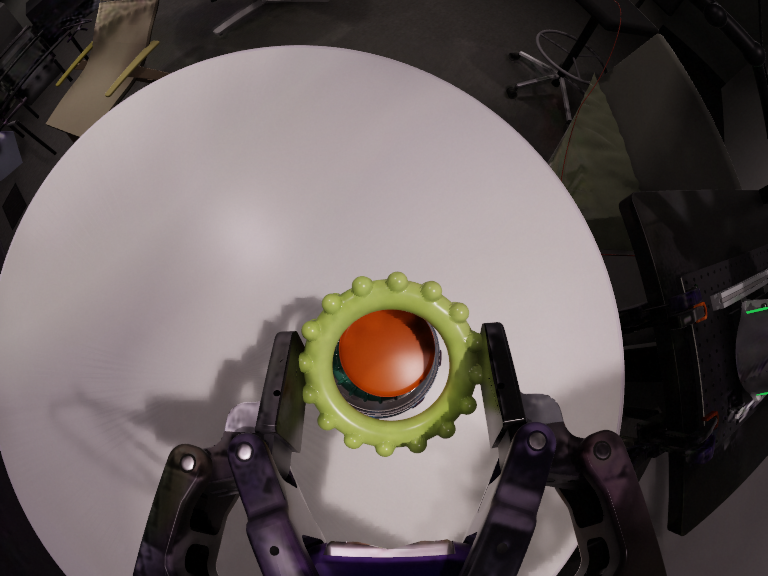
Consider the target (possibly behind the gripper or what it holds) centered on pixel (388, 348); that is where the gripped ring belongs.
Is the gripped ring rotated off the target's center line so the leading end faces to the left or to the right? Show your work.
Leading end at (391, 362)
10 mm back along its center line: (390, 370)
If it were straight, that would be at (393, 362)
The difference has a component of 2.6 px to the left
At about 2.88 px/mm, that's 2.6 / 2.88 = 0.9 mm
Its back end leans asin(0.9 / 10) = 5° that way, so its leading end points to the right
Answer: right
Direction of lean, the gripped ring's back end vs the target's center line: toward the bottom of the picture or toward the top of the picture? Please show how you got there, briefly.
Leading end at (391, 362)
10 mm back along its center line: (390, 370)
If it were straight, that would be at (393, 362)
The difference has a component of 7.2 px toward the bottom of the picture
At about 2.87 px/mm, that's 7.2 / 2.87 = 2.5 mm
Its back end leans asin(2.5 / 10) = 14° that way, so its leading end points toward the top of the picture
Answer: down
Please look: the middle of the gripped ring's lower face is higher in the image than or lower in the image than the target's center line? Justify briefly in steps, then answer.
Leading end at (391, 362), target at (388, 348)
Gap along the axis ≈ 10.8 mm
Pushed straight on, it lands at (388, 362)
Its miss has a component of 14.2 px toward the bottom of the picture
Scale that way ≈ 2.45 px/mm
Offset = 14.2 / 2.45 = 5.8 mm
Answer: lower
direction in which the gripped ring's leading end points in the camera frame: [0.03, -0.04, 1.00]
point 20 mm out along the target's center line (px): (392, 346)
